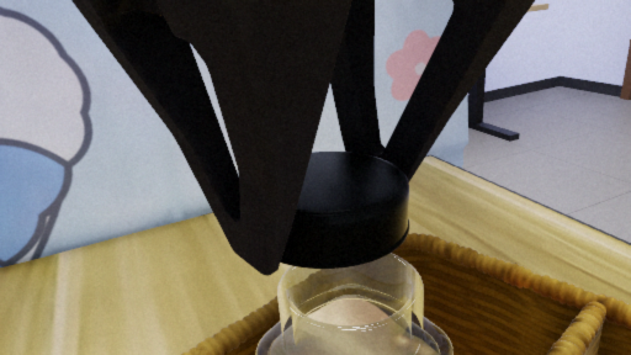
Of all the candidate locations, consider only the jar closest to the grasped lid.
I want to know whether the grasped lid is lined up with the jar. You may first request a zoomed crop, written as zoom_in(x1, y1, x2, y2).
zoom_in(240, 45, 550, 355)
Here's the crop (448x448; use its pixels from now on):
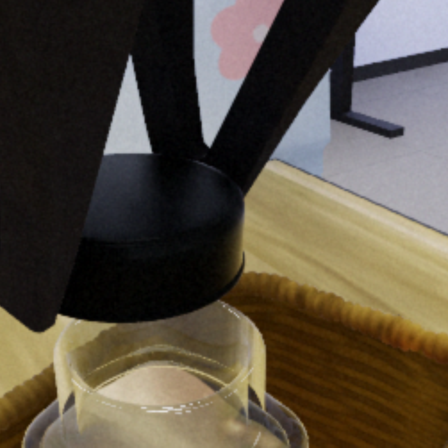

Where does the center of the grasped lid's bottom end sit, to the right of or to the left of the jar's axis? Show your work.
Leading end at (125, 257), jar at (156, 341)
Gap along the axis ≈ 12.0 mm
Pushed straight on, it lands at (129, 312)
Its miss has a component of 25.3 px left
Scale that way ≈ 5.4 px/mm
Offset = 25.3 / 5.4 = 4.7 mm
Answer: left

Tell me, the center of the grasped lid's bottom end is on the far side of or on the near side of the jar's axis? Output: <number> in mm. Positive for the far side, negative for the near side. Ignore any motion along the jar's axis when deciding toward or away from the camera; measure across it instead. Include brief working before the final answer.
Leading end at (125, 257), jar at (156, 341)
Gap along the axis ≈ 12.0 mm
Pushed straight on, it lands at (129, 312)
Its miss has a component of 30.2 px to the far side
Scale that way ≈ 3.09 px/mm
Offset = 30.2 / 3.09 = 9.8 mm
Answer: 9.8

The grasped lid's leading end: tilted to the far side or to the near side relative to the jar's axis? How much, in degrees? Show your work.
If it were straight, the grasped lid would be seen about 62° from end-on
It's seen about 61° from end-on
Its back end leans 62 - 61 = 1° to the near side, so its leading end points to the far side
Answer: far side, 1°

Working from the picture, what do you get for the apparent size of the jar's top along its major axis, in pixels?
211 px

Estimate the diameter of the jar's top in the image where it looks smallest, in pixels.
127 px

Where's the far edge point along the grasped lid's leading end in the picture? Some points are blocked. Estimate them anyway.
(123, 208)

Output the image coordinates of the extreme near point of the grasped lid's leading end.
(127, 324)

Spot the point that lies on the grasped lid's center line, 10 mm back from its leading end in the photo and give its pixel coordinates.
(123, 208)

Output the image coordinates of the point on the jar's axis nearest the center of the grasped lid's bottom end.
(153, 283)
